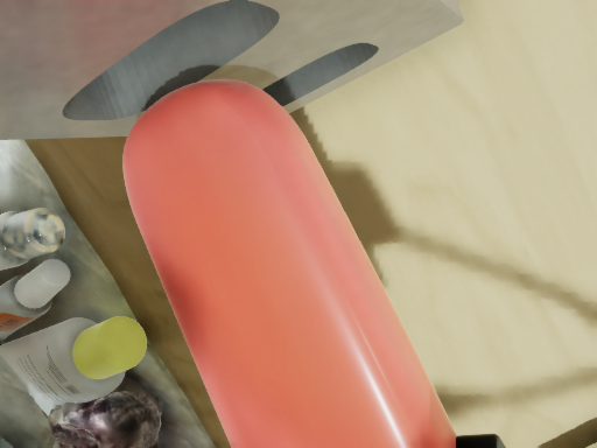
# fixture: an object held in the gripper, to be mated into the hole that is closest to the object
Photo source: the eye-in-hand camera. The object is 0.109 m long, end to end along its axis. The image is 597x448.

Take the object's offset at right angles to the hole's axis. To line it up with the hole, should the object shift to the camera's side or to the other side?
the camera's side

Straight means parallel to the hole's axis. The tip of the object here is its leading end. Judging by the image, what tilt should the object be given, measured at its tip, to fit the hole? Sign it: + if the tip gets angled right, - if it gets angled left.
5°

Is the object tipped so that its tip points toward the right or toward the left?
Its tip points toward the left.

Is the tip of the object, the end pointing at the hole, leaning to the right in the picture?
No

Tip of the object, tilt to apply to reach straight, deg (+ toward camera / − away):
-5°

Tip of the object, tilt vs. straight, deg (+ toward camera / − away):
5°
